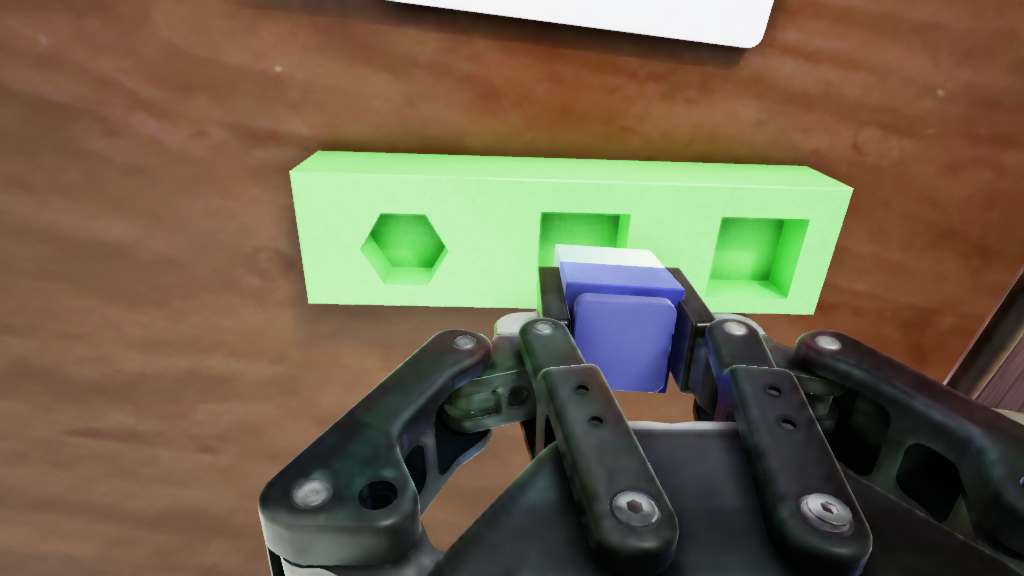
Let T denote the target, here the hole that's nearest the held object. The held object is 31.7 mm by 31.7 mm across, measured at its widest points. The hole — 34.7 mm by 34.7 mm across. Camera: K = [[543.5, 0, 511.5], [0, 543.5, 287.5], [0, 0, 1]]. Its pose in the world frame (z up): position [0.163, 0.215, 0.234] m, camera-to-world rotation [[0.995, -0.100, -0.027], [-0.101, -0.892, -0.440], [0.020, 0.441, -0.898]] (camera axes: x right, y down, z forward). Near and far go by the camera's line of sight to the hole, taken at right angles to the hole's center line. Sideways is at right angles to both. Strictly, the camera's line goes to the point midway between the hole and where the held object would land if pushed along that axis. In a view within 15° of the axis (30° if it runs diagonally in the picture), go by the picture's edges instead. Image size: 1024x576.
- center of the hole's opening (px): [581, 254]
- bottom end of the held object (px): [596, 291]
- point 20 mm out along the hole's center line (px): [589, 276]
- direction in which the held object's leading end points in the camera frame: [0.00, -0.34, 0.94]
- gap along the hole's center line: 32.5 mm
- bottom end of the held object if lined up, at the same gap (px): [594, 291]
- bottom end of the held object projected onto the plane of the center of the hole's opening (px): [583, 254]
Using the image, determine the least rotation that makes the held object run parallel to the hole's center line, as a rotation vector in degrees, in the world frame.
[7, 0, 0]
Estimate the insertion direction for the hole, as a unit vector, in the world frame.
[0.00, 0.00, -1.00]
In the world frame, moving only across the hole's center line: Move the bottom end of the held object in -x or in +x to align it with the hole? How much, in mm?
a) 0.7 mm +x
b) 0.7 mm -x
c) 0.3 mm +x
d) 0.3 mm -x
b
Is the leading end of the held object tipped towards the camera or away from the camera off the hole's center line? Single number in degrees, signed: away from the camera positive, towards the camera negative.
6
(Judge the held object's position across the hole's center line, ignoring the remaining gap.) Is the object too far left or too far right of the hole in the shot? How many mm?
Right, 0.7 mm
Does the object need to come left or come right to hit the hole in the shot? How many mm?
Left, 0.7 mm
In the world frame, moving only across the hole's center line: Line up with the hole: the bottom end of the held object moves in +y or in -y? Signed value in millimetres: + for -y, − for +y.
0.0
